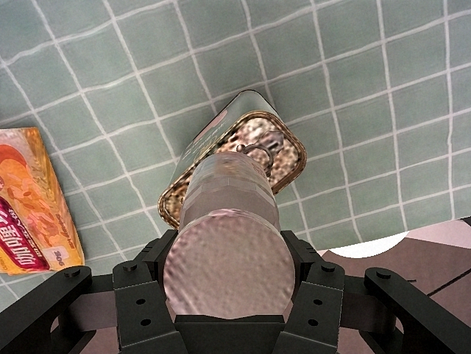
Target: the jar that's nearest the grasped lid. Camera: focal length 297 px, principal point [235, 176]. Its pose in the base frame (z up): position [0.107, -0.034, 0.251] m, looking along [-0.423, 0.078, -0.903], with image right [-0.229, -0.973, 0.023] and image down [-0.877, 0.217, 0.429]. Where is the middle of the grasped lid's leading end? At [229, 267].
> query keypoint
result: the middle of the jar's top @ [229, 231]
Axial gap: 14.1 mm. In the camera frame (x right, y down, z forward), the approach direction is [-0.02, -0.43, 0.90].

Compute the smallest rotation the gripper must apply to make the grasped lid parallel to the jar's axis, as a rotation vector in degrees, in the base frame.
[-4, -16, 0]

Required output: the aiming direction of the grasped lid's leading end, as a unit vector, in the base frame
[-0.27, 0.06, -0.96]

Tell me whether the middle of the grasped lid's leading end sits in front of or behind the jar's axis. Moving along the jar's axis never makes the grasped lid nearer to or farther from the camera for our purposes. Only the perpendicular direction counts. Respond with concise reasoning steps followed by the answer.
Leading end at [229, 267], jar at [229, 231]
Gap along the axis ≈ 14.1 mm
Pushed straight on, it lands at [229, 247]
Its miss has a component of 16.3 px away from the viewer
Scale that way ≈ 1.69 px/mm
Offset = 16.3 / 1.69 = 9.6 mm
Answer: Behind

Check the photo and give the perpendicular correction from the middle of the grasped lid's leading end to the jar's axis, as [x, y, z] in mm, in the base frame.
[9.3, -2.4, 0.0]

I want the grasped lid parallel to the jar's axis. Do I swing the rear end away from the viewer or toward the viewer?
Away

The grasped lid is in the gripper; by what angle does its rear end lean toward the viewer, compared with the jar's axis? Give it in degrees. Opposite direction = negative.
16

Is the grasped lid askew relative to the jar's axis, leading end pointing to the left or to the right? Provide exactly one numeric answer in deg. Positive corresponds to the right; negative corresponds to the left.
0

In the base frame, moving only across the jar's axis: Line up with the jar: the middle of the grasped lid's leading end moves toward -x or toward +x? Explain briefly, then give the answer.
Move to the right ≈ 0.2 mm, along [-0.23, -0.97, 0.00]
Move away from the viewer ≈ -9.6 mm, along [-0.97, 0.23, 0.00]
x: 0.2 × -0.23 + -9.6 × -0.97 = 9.3 mm
Answer: +x

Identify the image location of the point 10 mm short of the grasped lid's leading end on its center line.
[229, 279]

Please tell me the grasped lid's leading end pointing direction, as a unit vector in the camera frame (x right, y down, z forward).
[-0.02, -0.16, 0.99]

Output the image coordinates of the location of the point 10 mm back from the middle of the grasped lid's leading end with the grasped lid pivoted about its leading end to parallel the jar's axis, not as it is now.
[229, 284]
